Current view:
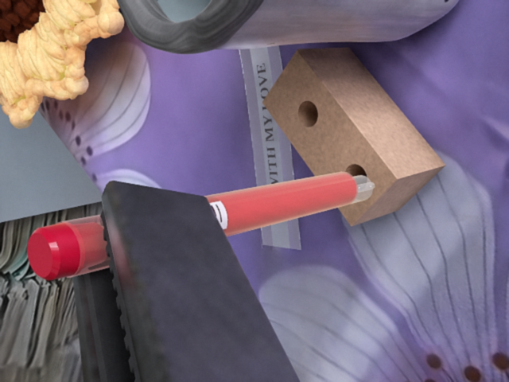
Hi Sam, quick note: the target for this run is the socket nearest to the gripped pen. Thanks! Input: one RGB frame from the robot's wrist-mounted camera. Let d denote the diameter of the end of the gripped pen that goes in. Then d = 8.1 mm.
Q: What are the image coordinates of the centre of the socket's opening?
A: [355, 177]
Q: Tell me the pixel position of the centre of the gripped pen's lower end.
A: [372, 185]
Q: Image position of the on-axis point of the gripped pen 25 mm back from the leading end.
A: [332, 194]
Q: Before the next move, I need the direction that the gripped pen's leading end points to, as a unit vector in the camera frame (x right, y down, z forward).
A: [0.63, -0.12, 0.77]
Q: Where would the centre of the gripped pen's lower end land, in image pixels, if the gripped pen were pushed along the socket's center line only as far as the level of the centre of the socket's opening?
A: [377, 183]
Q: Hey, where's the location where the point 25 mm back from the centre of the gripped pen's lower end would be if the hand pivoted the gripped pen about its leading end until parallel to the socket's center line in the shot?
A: [323, 199]
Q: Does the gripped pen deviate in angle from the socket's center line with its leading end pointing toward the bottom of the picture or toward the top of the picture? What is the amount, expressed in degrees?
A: 2° down
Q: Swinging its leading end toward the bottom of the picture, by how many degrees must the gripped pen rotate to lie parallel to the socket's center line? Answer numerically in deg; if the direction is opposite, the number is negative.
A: -2
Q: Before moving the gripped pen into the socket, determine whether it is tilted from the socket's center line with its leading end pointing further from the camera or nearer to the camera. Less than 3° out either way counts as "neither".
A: Further
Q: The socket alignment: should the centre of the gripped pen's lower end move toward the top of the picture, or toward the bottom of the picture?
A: Up
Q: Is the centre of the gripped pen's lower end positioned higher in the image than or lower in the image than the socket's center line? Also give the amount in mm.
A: 3.9 mm lower
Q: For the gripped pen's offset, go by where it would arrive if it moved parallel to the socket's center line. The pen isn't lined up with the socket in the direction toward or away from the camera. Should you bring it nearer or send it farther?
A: Farther
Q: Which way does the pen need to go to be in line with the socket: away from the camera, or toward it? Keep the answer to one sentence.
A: It needs to go away from the camera.
